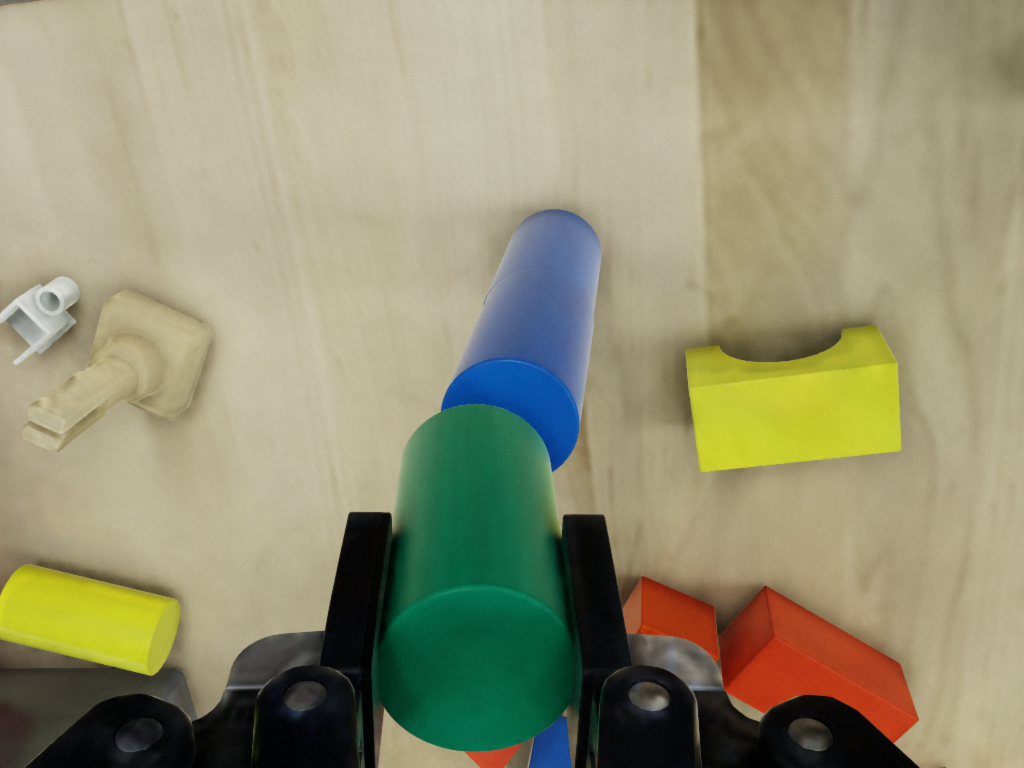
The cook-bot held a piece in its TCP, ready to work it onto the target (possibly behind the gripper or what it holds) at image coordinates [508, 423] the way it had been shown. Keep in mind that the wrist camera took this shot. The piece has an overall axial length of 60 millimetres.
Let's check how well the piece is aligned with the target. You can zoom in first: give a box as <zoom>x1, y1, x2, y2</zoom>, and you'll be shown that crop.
<zoom>180, 248, 700, 768</zoom>
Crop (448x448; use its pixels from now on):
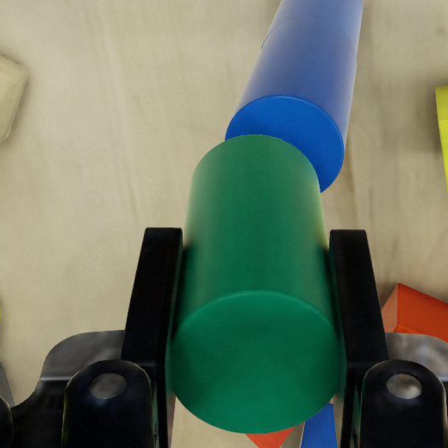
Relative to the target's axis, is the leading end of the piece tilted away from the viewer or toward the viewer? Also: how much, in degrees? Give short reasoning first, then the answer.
Leading end at (254, 192)
50 mm back along its center line: (255, 330)
If it were straight, that would be at (210, 334)
The difference has a component of 14.1 px toward the viewer
At about 4.52 px/mm, that's 14.1 / 4.52 = 3.1 mm
Its tail end leans asin(3.1 / 50) = 4° that way, so its leading end points away from the viewer
So: 4 deg away
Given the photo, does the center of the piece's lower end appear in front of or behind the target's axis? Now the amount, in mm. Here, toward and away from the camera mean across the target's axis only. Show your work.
Leading end at (254, 192), target at (283, 151)
Gap along the axis ≈ 17.0 mm
Pushed straight on, it lands at (265, 157)
Its miss has a component of 11.3 px away from the viewer
Scale that way ≈ 3.61 px/mm
Offset = 11.3 / 3.61 = 3.1 mm
So: 3.1 mm behind
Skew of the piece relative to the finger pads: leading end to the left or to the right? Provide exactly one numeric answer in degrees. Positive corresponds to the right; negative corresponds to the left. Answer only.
0
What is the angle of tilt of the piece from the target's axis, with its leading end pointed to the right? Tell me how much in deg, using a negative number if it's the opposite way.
-8
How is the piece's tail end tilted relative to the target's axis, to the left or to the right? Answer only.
Right
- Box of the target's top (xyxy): [224, 96, 343, 203]
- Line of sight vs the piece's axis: 29 deg
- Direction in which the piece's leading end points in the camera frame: [-0.04, -0.40, 0.92]
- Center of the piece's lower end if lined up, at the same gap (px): (273, 185)
